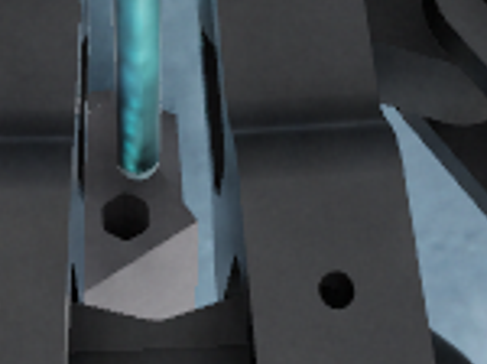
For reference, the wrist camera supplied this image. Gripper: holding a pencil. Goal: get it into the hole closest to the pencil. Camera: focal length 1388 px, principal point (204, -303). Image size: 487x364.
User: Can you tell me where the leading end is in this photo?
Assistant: (138, 163)

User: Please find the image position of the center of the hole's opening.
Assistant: (125, 216)

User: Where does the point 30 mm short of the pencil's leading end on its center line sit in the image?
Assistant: (137, 52)

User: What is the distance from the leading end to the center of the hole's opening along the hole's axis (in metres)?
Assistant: 0.0031 m

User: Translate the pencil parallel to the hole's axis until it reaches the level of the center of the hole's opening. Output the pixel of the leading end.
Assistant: (138, 174)

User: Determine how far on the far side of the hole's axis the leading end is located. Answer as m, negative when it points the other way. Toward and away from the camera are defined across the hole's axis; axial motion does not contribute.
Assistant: 0.0074

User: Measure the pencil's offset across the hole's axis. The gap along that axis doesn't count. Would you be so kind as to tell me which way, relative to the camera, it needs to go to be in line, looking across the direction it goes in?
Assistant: Toward the camera

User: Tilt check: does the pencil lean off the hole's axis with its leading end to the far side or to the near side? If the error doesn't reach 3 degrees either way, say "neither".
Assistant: neither
